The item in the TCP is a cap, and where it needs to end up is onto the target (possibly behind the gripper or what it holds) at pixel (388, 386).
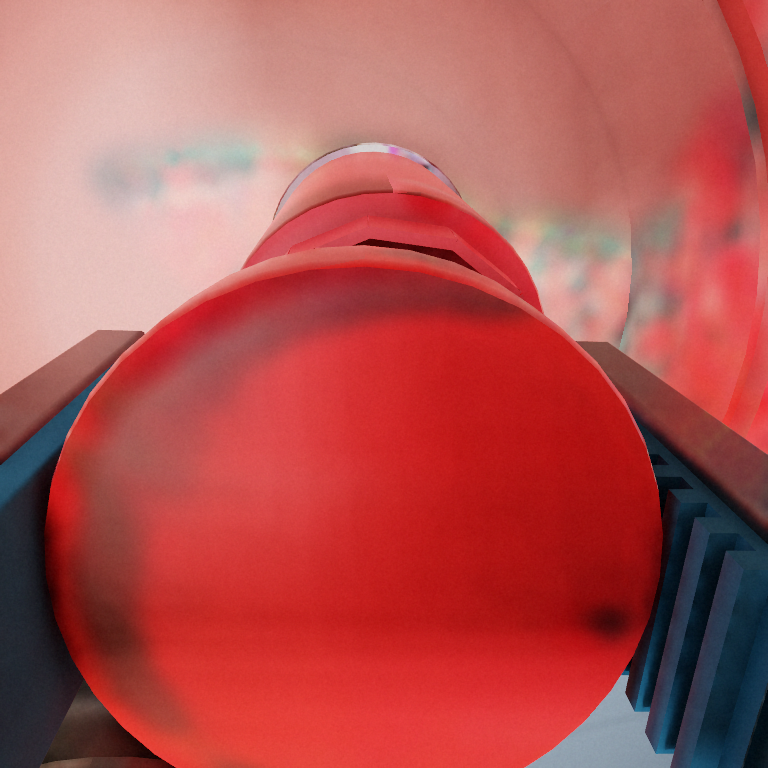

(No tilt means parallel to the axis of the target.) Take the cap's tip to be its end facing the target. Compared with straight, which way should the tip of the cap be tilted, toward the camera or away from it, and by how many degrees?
Toward the camera, 8°
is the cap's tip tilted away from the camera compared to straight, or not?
yes
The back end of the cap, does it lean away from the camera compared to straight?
No
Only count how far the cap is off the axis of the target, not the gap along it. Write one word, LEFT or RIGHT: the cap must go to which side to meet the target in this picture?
RIGHT
